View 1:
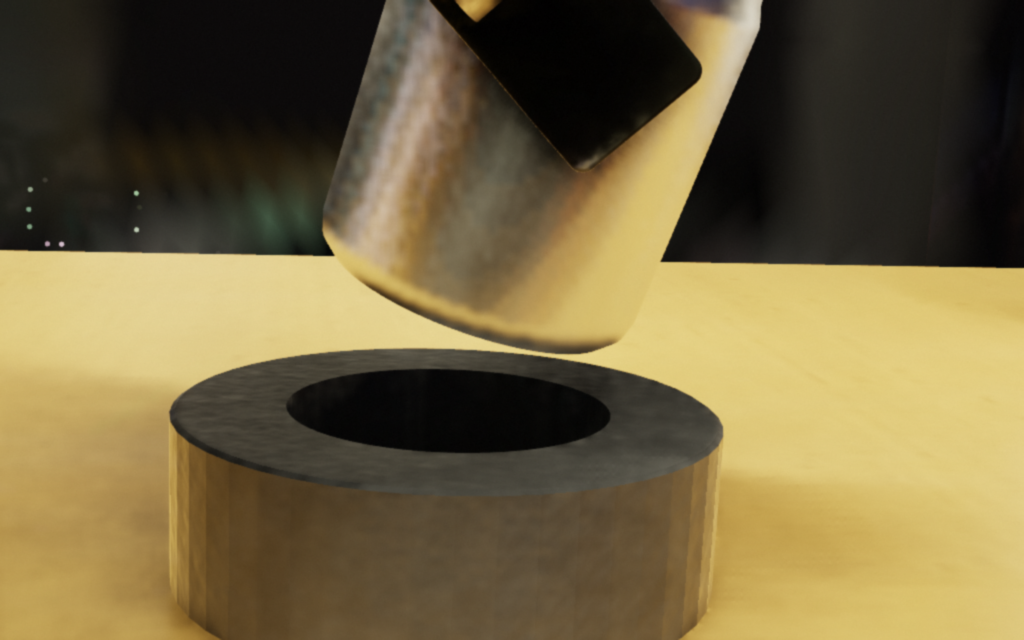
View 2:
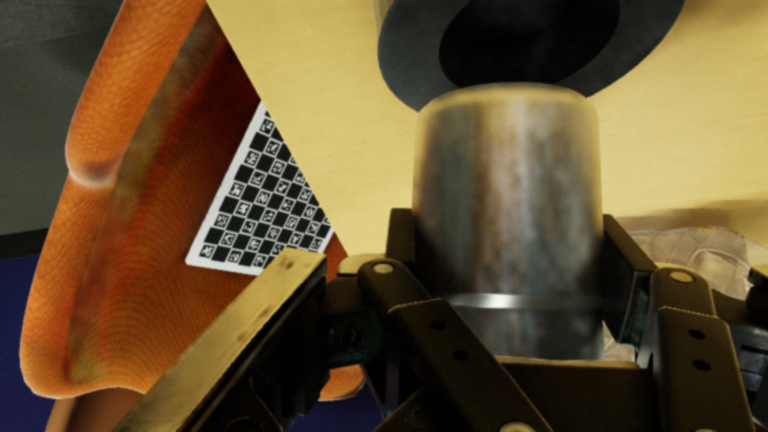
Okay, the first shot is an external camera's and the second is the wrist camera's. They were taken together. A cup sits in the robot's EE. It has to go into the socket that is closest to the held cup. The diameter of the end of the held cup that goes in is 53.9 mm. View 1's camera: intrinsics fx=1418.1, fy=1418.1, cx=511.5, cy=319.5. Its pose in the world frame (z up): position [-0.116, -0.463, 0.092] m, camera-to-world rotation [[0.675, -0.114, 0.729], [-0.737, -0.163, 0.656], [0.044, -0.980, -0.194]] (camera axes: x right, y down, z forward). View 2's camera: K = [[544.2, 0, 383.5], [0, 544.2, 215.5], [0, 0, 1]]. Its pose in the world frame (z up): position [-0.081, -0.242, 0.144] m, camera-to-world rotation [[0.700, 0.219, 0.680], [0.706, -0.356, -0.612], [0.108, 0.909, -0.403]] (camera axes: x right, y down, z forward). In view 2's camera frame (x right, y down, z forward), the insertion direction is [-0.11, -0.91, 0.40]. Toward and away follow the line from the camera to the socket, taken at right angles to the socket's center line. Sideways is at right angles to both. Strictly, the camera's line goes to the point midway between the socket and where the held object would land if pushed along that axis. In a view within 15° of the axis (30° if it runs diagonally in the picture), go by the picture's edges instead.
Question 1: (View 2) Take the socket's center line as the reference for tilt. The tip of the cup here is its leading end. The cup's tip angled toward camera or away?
toward
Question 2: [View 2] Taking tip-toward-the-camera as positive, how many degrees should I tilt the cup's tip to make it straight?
-13 degrees
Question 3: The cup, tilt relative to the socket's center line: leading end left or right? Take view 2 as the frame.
right
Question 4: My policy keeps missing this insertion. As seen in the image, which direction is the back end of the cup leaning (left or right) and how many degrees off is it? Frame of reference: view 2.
Left, 13 degrees
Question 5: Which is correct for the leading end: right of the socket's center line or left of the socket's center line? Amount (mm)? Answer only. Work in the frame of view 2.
11.5 mm left
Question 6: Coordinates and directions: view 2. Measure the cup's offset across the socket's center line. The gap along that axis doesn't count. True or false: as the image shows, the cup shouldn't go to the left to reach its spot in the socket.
True
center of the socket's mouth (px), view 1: [449, 406]
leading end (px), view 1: [470, 291]
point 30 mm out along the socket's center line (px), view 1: [455, 234]
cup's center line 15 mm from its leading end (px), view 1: [500, 206]
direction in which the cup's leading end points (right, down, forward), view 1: [-0.34, 0.89, 0.29]
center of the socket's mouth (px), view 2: [526, 41]
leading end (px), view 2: [503, 108]
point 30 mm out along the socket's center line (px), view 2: [548, 121]
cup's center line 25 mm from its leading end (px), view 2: [503, 190]
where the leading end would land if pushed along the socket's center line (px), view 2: [489, 50]
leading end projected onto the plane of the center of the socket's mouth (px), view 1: [465, 424]
